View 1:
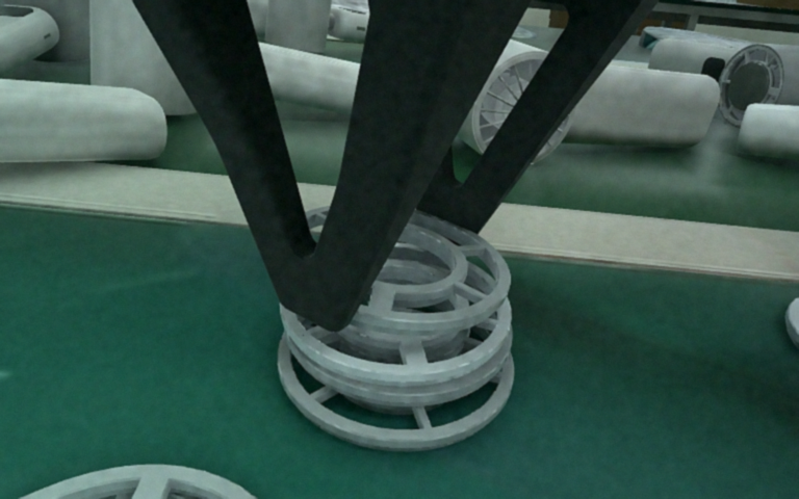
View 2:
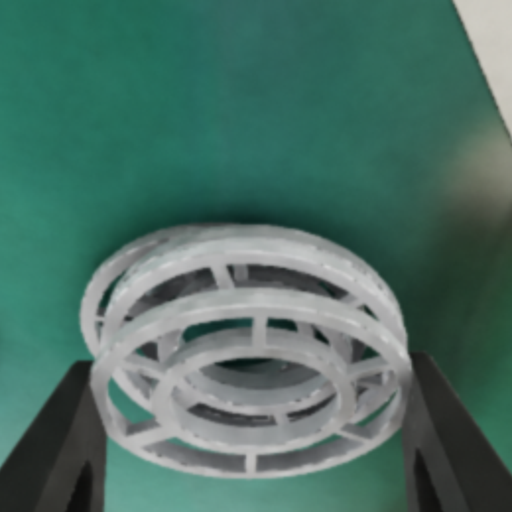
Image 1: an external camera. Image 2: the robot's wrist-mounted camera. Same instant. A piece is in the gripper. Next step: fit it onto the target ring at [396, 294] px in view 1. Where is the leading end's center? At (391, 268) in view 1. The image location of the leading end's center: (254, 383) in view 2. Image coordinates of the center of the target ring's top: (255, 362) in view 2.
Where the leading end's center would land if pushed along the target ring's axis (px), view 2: (256, 354)
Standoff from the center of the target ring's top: 6 mm
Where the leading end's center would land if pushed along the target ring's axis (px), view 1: (389, 290)
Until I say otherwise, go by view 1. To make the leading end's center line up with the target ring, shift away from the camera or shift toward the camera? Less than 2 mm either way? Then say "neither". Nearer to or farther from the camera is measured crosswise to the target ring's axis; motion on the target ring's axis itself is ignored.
neither
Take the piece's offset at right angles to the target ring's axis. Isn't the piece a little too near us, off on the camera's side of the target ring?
No
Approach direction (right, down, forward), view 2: [0.00, -0.74, 0.67]
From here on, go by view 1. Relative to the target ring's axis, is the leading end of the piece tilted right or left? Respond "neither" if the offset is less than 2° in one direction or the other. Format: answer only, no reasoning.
Left
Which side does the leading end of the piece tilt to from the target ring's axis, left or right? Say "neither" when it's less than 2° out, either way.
Left
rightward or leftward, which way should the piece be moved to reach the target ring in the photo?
rightward
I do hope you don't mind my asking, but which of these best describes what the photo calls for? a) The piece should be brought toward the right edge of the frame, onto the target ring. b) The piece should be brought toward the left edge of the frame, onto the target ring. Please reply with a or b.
a
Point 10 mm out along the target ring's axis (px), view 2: (251, 411)
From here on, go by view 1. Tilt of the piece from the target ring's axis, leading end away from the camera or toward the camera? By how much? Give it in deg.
1° toward
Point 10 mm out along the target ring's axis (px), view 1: (400, 256)
